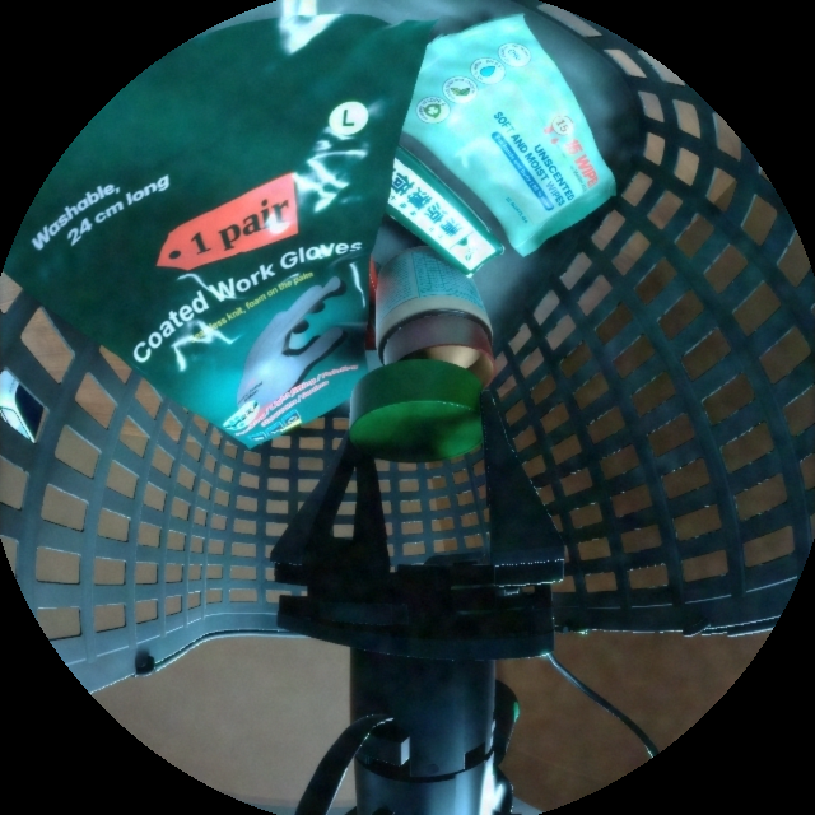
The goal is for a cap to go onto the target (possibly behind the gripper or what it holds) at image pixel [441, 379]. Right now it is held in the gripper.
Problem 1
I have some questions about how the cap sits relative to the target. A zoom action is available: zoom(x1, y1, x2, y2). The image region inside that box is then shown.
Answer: zoom(300, 230, 570, 500)
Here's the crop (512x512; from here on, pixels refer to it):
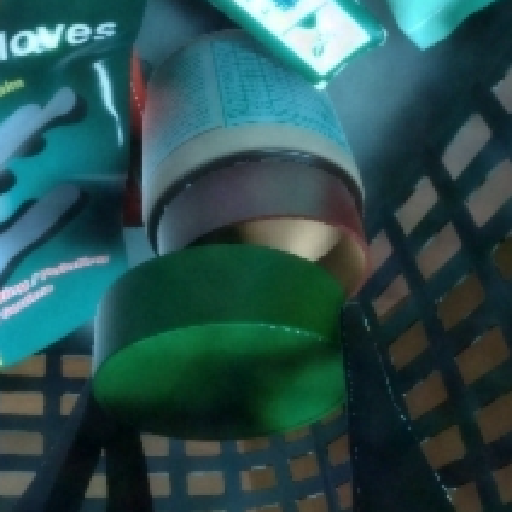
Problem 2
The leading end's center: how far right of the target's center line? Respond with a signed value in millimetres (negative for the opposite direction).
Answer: -13.9
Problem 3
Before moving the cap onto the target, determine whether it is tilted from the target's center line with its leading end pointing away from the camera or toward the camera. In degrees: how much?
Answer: away, 3.6°
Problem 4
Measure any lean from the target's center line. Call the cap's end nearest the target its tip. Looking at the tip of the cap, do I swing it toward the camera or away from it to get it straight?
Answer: Toward
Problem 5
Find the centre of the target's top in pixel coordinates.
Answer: (267,283)
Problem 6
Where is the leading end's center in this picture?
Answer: (222,325)
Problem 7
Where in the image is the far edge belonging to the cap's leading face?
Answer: (234,381)
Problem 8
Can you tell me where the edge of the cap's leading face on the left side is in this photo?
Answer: (101,338)
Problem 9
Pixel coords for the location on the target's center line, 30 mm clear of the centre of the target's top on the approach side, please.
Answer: (284,382)
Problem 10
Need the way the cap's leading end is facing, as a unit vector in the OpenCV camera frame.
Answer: [-0.03, -0.86, 0.52]
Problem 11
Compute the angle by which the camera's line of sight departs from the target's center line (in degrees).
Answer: 57.7°
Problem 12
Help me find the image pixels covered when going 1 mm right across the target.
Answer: 3.6
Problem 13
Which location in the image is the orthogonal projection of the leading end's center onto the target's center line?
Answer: (274,319)
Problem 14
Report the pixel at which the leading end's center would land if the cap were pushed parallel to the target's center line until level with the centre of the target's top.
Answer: (218,289)
